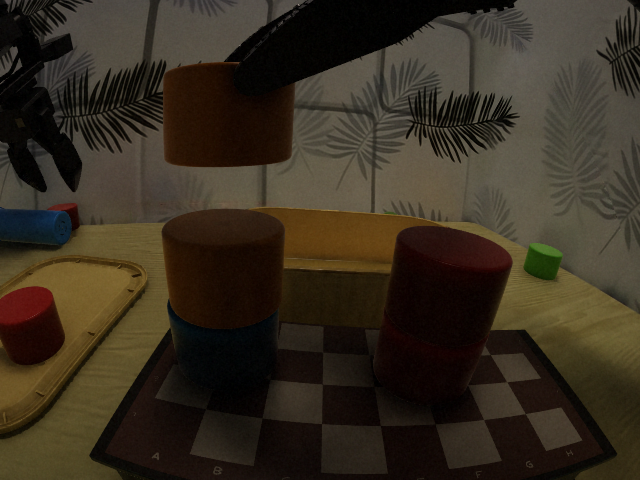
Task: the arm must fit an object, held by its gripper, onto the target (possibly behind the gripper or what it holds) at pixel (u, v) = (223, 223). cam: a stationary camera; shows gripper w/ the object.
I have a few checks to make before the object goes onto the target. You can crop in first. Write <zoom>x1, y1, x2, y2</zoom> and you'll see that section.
<zoom>70, 0, 360, 290</zoom>
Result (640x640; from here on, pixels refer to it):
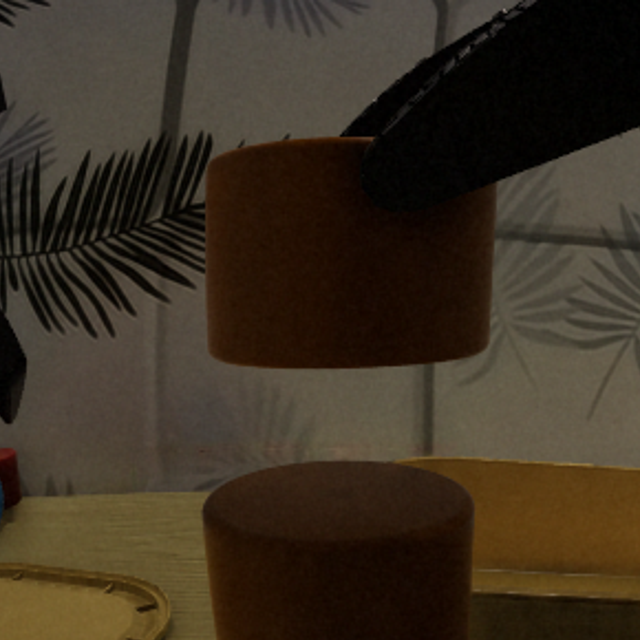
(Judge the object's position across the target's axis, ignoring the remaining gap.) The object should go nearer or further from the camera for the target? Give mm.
Nearer, 3.2 mm.
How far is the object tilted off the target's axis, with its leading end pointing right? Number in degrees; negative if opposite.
+1
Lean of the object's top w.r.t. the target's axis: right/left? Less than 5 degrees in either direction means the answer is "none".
none
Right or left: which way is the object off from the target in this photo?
It's off to the right.
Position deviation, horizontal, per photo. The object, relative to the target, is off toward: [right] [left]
Right
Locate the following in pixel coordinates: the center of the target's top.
(337, 493)
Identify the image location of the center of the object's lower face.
(348, 349)
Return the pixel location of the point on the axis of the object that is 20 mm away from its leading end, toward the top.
(349, 245)
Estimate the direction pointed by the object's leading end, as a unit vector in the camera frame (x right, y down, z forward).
[-0.06, 0.93, 0.36]
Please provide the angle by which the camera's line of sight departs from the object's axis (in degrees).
83
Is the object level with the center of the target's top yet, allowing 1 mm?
No
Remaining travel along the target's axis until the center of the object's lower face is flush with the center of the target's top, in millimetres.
27.8 mm
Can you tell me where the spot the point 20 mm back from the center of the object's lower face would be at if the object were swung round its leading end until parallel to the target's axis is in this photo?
(352, 245)
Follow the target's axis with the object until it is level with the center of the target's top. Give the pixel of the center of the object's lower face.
(347, 488)
